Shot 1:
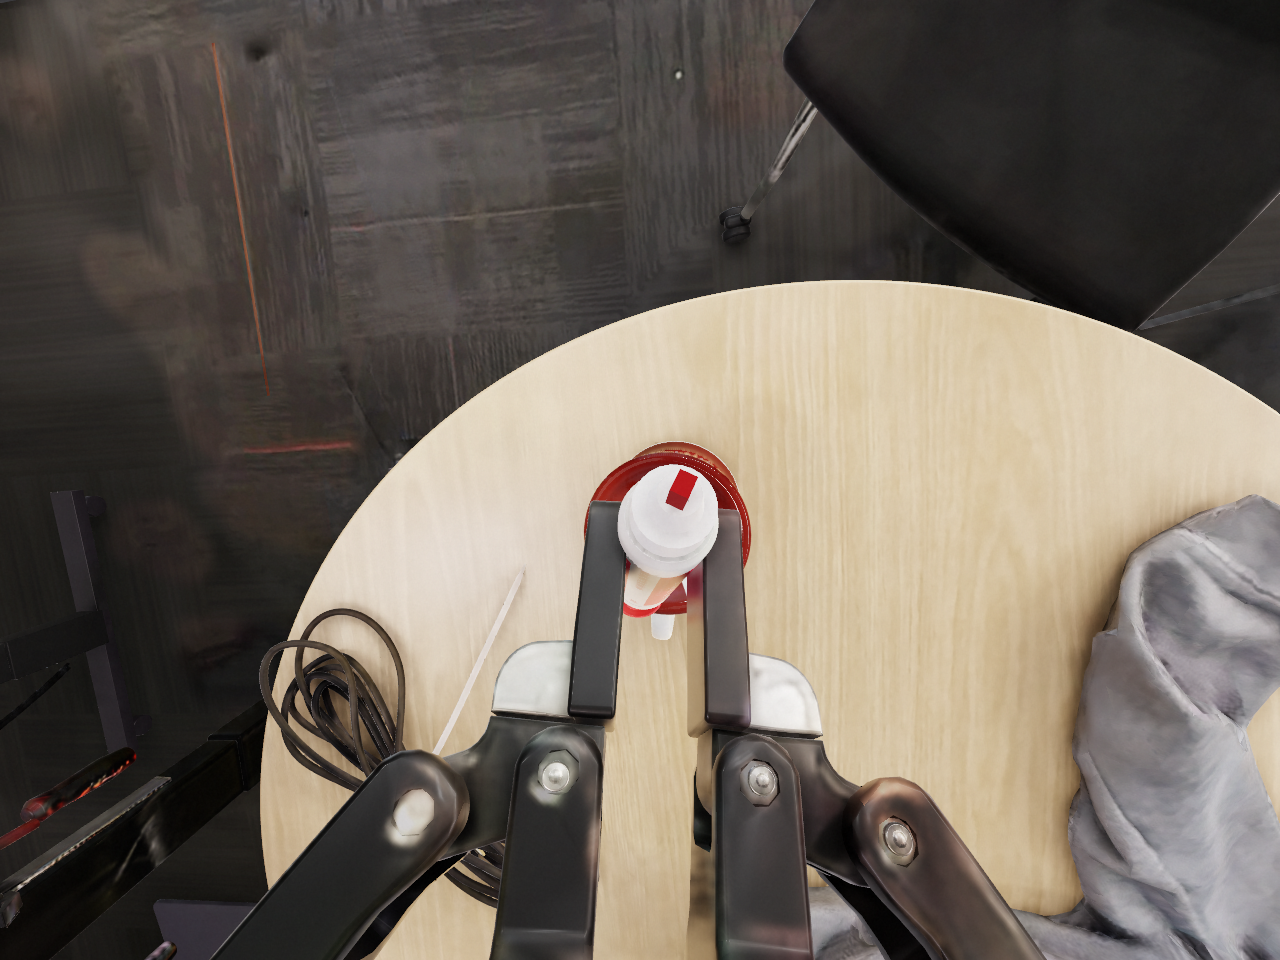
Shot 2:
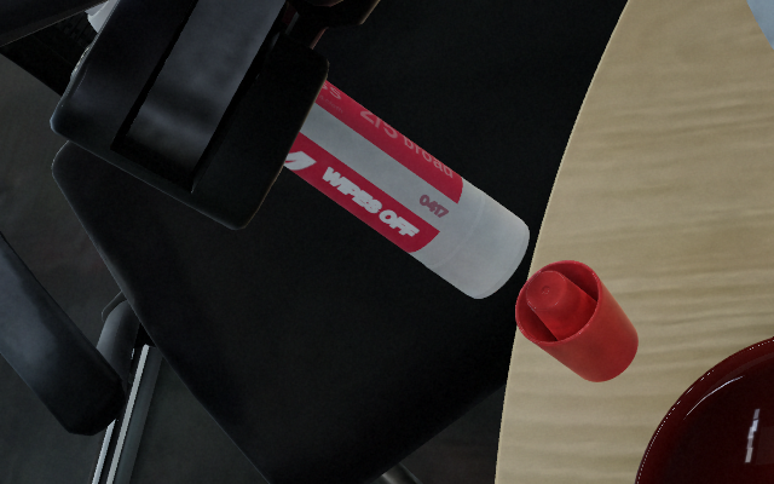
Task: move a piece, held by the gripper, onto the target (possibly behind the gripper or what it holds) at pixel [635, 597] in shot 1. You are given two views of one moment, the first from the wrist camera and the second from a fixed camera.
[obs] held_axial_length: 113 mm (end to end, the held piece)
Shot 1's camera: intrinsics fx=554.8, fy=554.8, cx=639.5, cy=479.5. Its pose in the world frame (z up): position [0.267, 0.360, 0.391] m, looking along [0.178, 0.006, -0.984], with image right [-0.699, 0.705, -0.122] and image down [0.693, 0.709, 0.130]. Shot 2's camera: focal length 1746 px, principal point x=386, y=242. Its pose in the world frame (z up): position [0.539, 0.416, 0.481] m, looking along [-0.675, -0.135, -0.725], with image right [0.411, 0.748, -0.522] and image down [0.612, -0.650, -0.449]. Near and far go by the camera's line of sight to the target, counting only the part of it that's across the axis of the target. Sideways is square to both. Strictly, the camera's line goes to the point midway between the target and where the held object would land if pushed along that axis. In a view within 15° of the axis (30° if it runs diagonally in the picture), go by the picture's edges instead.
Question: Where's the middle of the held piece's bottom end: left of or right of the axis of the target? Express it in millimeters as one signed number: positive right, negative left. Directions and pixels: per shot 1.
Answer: 0.5
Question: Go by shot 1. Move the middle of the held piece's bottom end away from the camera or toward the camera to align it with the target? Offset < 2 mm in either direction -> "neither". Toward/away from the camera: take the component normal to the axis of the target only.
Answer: Away
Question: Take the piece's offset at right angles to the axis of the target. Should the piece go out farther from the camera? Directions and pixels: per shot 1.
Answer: Yes
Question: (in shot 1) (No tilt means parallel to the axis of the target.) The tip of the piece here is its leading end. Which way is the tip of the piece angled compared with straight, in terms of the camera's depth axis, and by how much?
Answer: Away from the camera, 26°
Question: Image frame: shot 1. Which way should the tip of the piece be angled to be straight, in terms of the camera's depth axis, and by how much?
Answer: Toward the camera, 26°
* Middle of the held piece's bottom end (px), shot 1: x=643, y=580
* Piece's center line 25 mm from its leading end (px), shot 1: x=647, y=570
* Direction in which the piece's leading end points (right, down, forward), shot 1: [-0.04, 0.29, 0.96]
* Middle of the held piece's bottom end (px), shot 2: x=499, y=261
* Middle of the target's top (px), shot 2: x=545, y=290
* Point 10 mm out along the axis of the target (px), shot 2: x=521, y=267
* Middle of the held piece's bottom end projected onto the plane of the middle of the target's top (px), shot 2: x=514, y=274
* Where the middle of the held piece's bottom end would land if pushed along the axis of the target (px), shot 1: x=645, y=574
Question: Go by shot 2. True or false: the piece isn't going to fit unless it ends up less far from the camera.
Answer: True
